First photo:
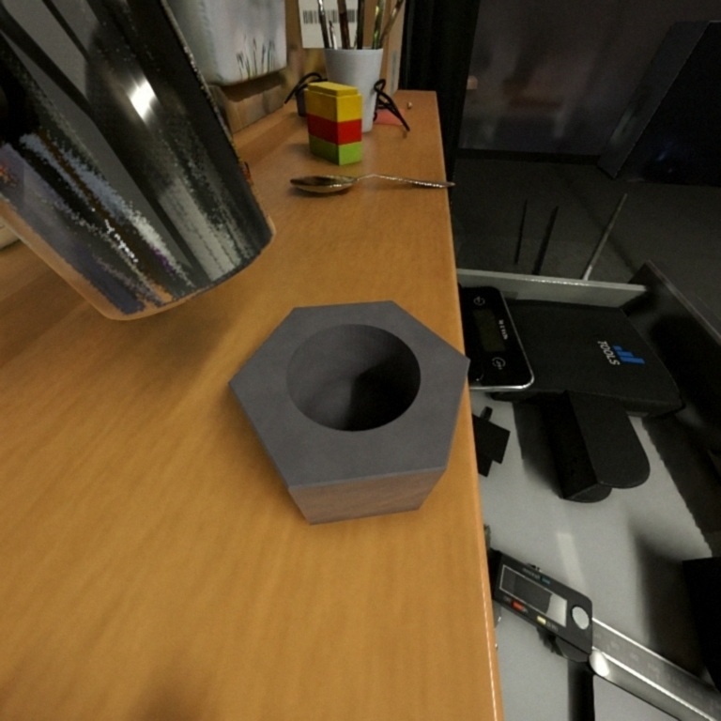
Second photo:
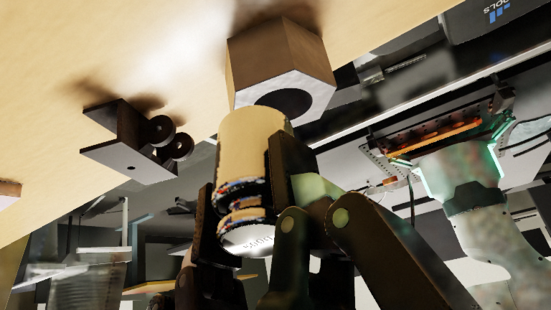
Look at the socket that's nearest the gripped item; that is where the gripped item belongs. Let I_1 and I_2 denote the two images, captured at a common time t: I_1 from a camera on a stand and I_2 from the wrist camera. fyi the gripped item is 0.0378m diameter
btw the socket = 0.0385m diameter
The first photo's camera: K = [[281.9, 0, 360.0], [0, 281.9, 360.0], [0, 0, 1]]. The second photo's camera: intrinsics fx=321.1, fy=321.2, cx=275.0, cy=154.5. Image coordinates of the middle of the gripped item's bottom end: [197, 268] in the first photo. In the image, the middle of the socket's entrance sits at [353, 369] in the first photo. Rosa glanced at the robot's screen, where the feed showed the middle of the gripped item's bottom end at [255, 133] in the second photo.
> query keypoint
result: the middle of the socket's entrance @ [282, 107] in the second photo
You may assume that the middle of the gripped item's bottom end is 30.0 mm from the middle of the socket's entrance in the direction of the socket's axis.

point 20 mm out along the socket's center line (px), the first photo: [352, 316]
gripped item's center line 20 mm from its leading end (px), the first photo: [118, 160]
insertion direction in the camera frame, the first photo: [-0.01, 0.64, 0.76]
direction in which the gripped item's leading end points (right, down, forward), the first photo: [0.29, 0.70, 0.65]
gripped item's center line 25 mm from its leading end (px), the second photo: [256, 171]
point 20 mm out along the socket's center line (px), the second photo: [288, 134]
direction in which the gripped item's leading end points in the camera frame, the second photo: [-0.05, -0.75, 0.66]
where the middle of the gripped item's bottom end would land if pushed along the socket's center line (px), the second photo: [247, 85]
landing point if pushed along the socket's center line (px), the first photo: [240, 358]
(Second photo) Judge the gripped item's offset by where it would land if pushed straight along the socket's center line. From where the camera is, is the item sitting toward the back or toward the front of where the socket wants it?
front
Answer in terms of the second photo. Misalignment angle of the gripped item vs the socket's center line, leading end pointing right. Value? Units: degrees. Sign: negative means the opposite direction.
5
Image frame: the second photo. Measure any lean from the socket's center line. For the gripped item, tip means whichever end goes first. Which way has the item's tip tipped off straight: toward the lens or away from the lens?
Away from the lens, by 18°.
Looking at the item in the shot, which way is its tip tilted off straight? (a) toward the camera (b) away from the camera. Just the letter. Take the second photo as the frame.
b
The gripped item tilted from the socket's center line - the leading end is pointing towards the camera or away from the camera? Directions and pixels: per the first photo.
towards
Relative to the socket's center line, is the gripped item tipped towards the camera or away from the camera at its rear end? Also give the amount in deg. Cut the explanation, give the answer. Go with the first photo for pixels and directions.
12° away
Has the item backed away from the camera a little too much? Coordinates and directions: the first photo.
Yes
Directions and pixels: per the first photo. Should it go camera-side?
Yes.
